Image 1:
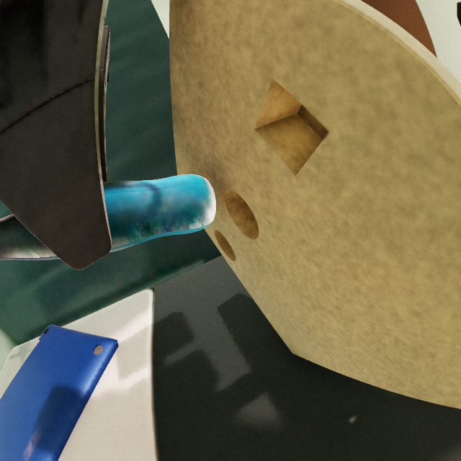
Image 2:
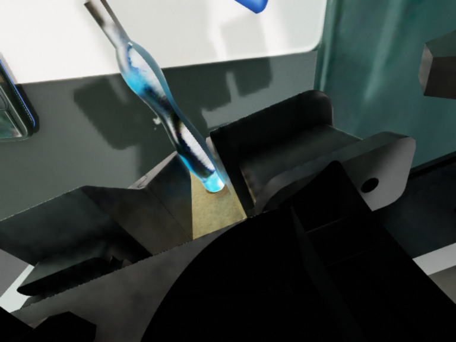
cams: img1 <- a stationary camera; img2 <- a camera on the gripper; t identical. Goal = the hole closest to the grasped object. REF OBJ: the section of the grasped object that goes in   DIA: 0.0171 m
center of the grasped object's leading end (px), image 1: (209, 200)
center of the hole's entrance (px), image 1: (240, 215)
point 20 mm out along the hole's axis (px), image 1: (185, 249)
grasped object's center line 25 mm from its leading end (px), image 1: (125, 213)
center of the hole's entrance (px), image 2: (215, 186)
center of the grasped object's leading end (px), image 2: (216, 184)
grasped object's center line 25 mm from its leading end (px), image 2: (204, 166)
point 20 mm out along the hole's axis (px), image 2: (205, 167)
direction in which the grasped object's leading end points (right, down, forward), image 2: [0.28, 0.56, 0.78]
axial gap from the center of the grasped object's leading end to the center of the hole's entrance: 6.5 mm
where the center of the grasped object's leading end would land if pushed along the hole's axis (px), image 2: (219, 190)
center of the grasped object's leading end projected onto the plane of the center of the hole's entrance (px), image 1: (226, 190)
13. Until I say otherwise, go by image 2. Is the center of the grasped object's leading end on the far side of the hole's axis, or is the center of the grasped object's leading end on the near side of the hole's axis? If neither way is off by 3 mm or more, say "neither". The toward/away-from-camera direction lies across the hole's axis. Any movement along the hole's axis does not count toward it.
near side
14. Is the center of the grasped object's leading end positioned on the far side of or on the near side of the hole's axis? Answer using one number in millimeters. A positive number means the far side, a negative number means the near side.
-8.6
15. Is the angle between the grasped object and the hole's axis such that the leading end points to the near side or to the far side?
far side
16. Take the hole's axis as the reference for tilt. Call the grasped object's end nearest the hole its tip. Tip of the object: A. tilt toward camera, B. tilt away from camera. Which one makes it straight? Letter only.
A
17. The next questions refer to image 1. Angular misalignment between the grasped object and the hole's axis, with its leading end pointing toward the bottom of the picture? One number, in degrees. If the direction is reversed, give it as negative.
20
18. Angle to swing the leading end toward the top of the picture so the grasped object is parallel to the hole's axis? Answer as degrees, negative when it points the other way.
20
